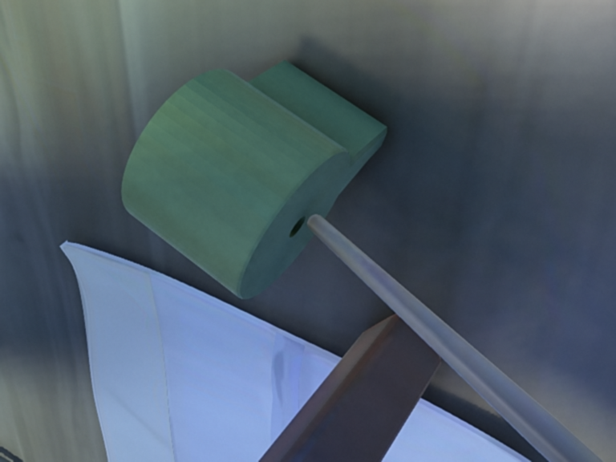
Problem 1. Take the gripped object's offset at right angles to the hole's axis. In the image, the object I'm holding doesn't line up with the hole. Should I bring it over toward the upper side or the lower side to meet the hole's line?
lower

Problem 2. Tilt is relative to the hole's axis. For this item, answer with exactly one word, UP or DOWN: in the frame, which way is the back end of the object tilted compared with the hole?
DOWN

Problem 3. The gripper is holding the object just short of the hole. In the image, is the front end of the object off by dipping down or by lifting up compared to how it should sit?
up

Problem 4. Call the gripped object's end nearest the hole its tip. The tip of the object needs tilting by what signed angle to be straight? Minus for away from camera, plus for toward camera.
+8.3°

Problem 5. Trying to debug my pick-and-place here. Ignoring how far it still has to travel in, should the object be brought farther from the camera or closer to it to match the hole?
Farther

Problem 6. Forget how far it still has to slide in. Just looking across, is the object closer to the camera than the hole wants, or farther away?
closer

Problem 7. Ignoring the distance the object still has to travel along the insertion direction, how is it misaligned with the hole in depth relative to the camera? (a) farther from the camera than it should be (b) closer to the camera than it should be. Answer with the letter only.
b
